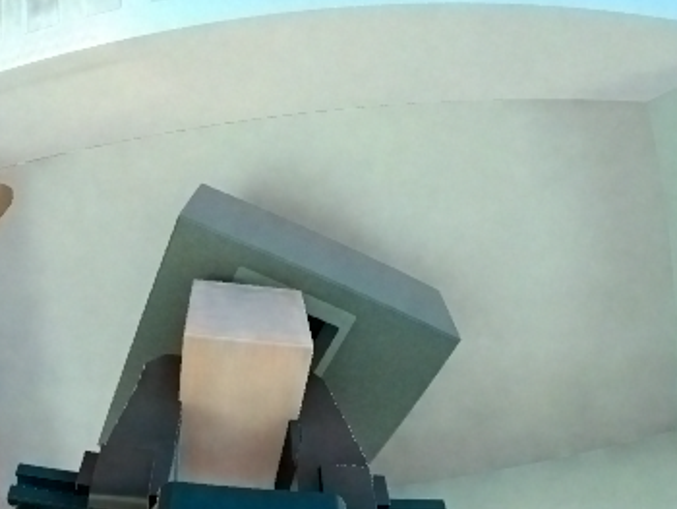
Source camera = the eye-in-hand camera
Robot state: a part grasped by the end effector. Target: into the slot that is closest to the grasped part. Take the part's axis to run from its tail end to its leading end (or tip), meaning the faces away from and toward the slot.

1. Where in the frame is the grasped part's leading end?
(235, 376)
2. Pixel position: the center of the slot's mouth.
(248, 388)
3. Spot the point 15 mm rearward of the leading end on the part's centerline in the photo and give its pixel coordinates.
(234, 408)
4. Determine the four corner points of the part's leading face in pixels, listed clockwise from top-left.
(193, 278), (301, 289), (268, 455), (180, 447)
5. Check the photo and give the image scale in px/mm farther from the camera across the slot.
2.7
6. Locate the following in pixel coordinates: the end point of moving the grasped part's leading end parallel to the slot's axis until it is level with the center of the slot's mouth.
(236, 370)
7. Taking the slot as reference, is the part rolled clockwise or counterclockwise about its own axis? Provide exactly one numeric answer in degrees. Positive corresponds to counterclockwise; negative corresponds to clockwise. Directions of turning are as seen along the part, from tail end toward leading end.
16
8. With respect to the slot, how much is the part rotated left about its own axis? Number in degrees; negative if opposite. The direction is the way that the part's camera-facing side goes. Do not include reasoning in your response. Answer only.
16
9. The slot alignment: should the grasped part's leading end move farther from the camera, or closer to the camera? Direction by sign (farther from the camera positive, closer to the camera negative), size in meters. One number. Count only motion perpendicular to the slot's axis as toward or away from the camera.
0.0056
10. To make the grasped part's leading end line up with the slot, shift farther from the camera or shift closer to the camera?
farther
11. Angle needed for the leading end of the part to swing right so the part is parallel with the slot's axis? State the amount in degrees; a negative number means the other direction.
7
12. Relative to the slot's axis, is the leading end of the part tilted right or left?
left
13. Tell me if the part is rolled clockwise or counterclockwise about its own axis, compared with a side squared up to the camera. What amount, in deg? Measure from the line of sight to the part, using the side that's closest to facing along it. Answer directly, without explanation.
6 deg clockwise
